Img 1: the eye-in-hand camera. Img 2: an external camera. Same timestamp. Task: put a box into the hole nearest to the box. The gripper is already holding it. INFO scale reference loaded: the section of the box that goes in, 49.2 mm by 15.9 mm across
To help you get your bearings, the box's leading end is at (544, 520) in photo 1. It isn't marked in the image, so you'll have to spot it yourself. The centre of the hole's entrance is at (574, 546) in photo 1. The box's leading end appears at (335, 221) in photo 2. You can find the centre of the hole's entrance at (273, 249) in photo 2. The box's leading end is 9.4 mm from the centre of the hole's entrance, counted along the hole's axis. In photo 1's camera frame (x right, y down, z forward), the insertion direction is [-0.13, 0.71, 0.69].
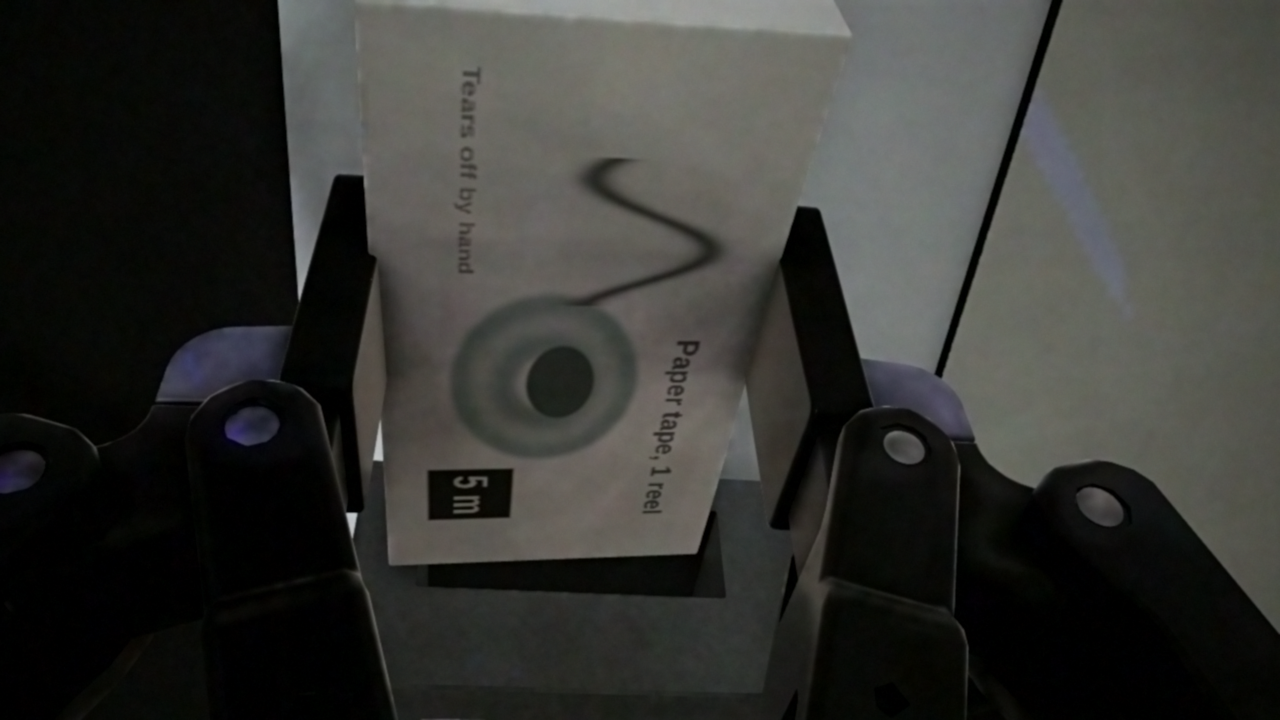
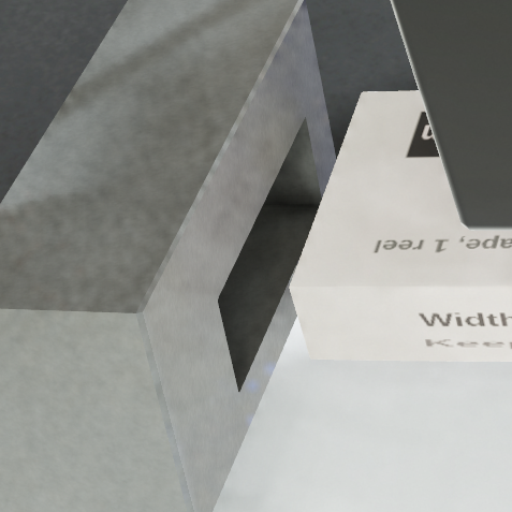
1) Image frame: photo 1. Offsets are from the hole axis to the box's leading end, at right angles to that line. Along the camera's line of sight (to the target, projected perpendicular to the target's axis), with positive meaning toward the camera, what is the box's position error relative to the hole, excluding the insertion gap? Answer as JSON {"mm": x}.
{"mm": 2.3}
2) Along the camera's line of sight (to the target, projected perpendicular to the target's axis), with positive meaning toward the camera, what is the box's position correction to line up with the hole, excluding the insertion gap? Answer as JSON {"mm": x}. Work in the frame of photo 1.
{"mm": -2.3}
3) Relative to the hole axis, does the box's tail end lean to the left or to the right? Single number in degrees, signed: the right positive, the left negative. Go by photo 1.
0.3
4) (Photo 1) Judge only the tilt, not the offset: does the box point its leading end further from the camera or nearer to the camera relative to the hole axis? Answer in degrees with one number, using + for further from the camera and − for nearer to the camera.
1.5
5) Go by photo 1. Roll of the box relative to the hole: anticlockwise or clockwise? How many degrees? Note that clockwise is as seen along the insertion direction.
Anticlockwise, 5.7°
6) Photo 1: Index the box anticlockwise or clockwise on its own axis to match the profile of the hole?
Clockwise
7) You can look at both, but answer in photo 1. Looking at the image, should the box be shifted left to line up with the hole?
No
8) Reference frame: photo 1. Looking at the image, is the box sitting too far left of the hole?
Yes
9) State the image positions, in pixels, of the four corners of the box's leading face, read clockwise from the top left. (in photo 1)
(391, 485), (682, 477), (698, 554), (389, 567)
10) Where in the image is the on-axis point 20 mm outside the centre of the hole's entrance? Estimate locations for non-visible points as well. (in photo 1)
(585, 472)
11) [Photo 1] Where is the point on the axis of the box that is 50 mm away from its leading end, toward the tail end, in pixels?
(572, 294)
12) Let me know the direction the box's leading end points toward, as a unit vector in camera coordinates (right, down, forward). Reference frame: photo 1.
[-0.14, 0.70, 0.70]
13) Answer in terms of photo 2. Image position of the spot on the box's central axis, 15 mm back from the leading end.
(423, 221)
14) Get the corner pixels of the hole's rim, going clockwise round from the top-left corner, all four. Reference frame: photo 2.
(305, 115), (323, 204), (239, 393), (217, 300)
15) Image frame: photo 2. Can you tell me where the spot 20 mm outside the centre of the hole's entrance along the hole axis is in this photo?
(390, 252)
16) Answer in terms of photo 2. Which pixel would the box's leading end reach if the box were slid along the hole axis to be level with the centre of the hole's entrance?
(281, 220)
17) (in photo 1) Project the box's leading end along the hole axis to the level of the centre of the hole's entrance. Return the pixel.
(540, 553)
